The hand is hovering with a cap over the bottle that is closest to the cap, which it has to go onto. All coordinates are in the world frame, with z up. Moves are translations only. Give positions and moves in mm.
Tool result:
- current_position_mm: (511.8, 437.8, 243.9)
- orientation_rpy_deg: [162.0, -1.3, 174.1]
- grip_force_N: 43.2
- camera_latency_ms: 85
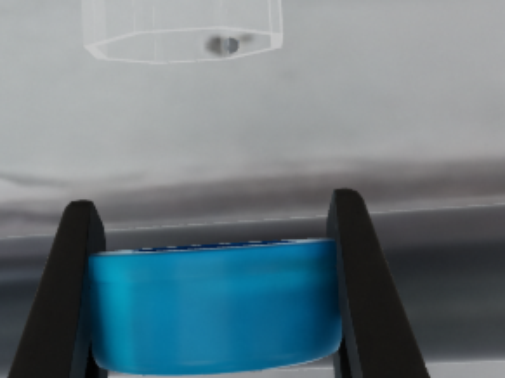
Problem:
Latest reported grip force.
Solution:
43.2 N
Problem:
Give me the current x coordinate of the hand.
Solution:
511.8 mm
